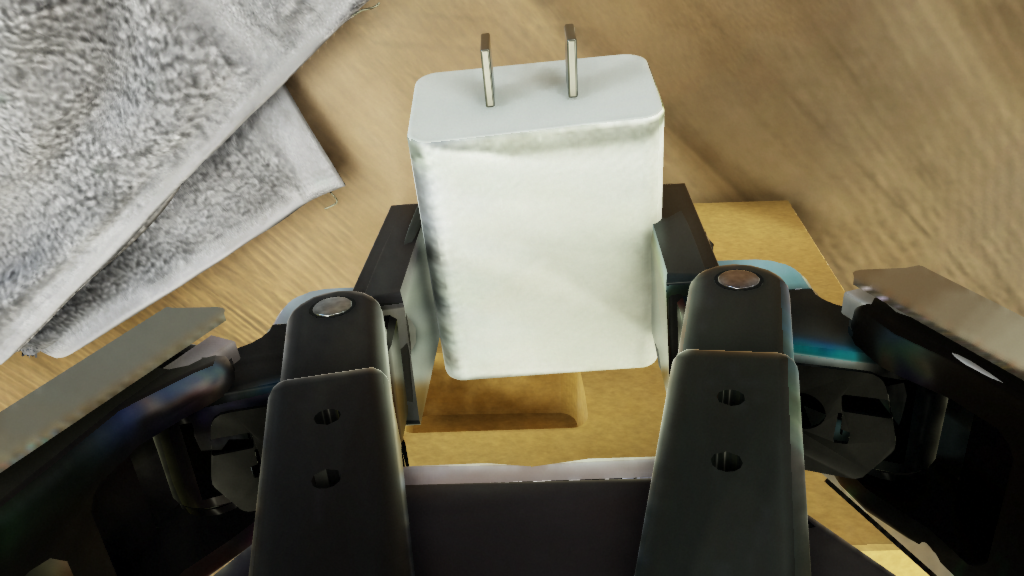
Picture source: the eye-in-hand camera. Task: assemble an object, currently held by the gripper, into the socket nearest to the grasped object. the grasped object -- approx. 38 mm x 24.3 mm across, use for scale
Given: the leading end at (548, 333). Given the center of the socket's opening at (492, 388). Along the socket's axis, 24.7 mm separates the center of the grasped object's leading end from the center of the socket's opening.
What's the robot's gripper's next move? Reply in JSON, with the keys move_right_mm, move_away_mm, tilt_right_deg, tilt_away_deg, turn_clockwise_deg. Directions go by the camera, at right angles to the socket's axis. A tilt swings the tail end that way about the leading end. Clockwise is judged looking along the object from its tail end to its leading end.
{"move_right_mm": -11.6, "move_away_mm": 13.4, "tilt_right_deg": 4, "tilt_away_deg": 5, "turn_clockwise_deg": -1}
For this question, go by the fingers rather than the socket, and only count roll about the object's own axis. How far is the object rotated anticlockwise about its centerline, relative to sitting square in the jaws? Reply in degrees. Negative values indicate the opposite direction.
2
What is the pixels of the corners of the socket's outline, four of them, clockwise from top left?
(406, 353), (579, 348), (589, 427), (395, 433)
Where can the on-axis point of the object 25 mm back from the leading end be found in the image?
(539, 222)
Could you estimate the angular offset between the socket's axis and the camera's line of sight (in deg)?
49
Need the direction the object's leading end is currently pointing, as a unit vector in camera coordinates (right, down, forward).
[0.09, 0.78, 0.62]
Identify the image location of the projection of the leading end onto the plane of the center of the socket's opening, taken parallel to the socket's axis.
(549, 430)
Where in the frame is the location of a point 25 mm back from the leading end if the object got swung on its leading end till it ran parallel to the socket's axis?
(548, 215)
